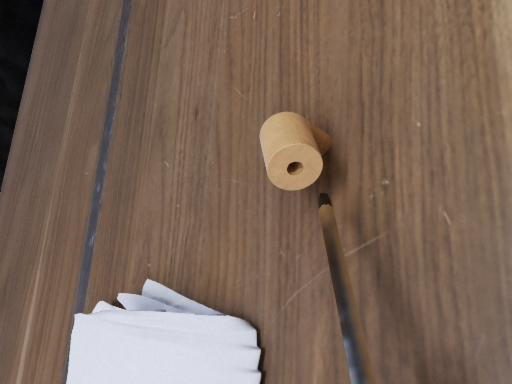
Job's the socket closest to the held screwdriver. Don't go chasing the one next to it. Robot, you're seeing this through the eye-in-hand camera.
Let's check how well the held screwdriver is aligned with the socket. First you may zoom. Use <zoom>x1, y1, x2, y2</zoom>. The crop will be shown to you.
<zoom>260, 160, 360, 260</zoom>
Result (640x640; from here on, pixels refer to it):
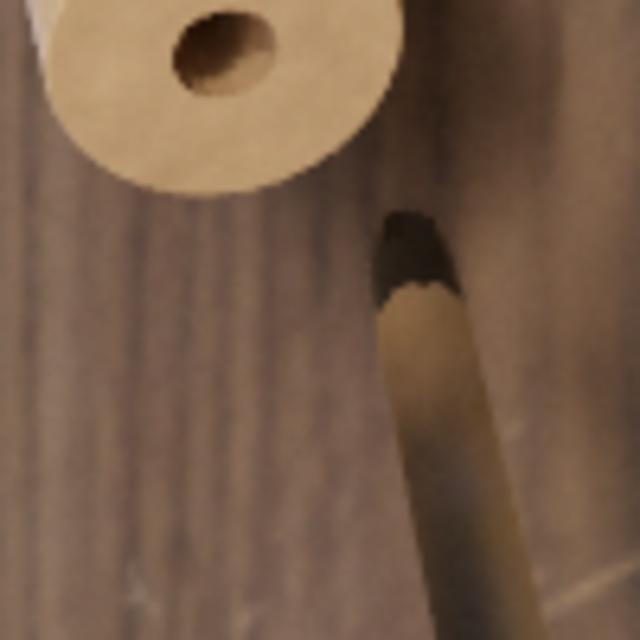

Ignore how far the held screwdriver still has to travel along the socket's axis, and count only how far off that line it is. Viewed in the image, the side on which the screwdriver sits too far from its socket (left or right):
Right

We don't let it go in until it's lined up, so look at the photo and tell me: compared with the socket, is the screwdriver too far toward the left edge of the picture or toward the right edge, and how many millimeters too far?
Toward the right edge, 8.4 mm

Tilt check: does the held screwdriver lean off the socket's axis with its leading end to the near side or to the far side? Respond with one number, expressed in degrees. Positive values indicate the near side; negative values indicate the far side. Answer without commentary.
-8

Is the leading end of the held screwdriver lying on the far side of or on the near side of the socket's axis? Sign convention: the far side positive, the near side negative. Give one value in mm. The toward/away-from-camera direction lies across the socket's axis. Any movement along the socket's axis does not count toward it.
+12.5

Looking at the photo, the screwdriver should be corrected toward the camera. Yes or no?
Yes

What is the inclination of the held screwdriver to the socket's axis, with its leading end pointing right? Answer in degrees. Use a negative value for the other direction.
+5

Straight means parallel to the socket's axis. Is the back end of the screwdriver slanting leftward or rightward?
It slants leftward.
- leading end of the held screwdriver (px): [399, 220]
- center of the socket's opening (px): [225, 54]
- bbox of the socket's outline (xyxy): [171, 9, 278, 97]
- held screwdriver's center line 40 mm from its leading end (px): [474, 562]
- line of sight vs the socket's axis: 37°
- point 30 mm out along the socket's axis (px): [304, 309]
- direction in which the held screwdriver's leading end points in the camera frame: [0.02, -0.53, 0.85]
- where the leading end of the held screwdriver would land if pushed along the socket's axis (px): [369, 139]
